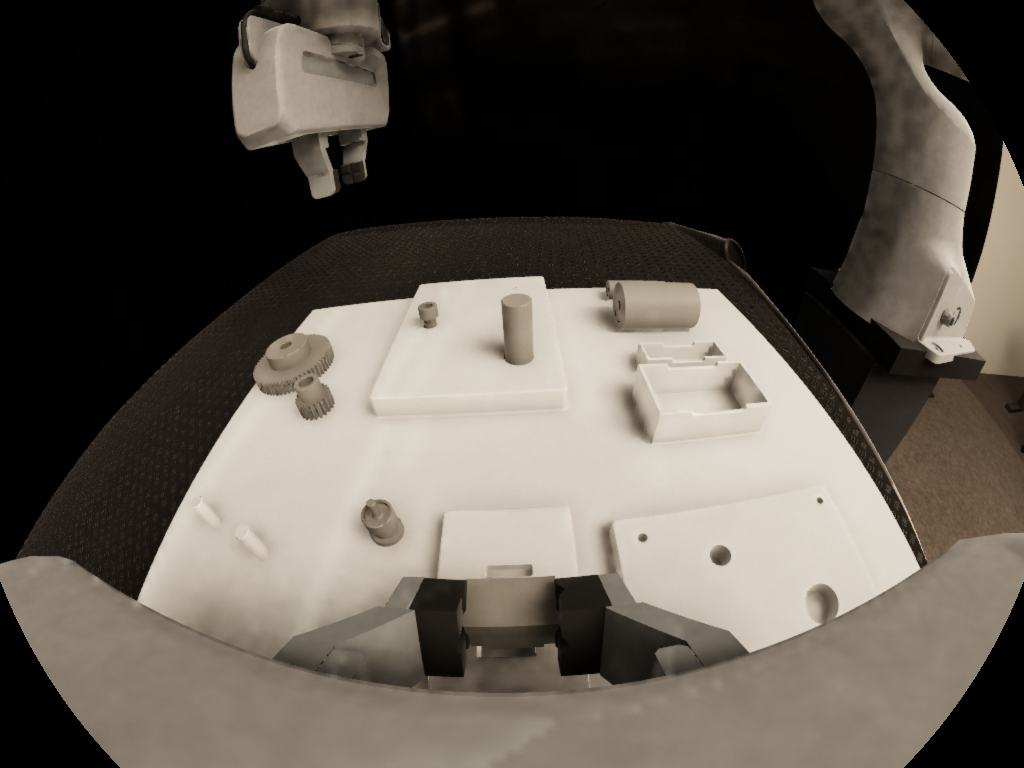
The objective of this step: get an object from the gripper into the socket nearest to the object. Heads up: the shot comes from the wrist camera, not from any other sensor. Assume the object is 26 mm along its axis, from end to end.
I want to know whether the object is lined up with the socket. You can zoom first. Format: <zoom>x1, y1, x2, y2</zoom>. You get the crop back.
<zoom>430, 530, 590, 690</zoom>
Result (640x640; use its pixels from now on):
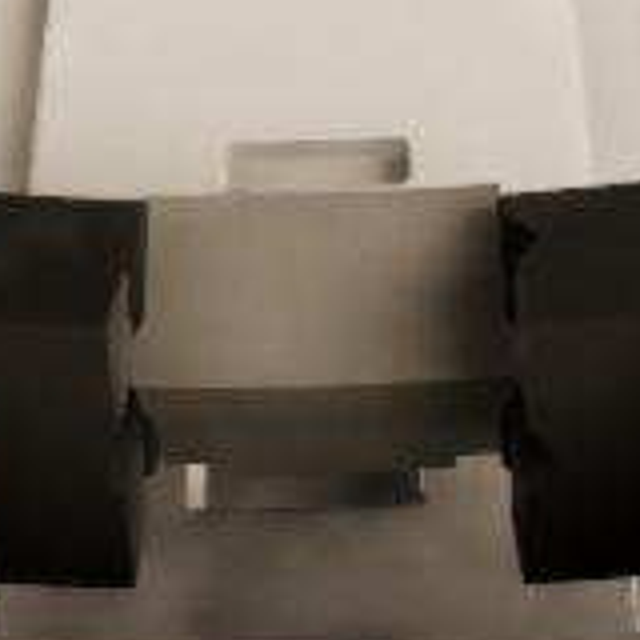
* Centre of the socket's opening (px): [304, 451]
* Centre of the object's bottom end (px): [332, 420]
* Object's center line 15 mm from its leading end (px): [327, 350]
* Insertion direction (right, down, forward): [0.05, 0.78, 0.62]
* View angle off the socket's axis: 13 degrees
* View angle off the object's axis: 18 degrees
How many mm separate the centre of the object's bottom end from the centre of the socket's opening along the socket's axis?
Hard to tell from nearly end-on: probably 10 to 24 mm. A side view would help.
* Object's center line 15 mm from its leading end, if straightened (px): [320, 367]
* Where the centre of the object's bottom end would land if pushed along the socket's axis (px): [343, 466]
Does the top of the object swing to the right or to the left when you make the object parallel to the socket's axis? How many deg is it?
2 degrees left
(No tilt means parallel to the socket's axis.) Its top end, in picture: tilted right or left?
right
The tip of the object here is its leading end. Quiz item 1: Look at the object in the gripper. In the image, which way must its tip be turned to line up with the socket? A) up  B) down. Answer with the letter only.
A
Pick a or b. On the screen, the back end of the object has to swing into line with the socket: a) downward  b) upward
a
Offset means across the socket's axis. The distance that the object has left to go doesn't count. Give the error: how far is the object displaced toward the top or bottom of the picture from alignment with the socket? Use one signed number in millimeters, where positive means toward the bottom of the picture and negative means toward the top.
+1.4 mm
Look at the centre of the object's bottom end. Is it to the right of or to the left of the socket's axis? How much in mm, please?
3.1 mm right
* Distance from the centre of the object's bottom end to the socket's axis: 3.4 mm
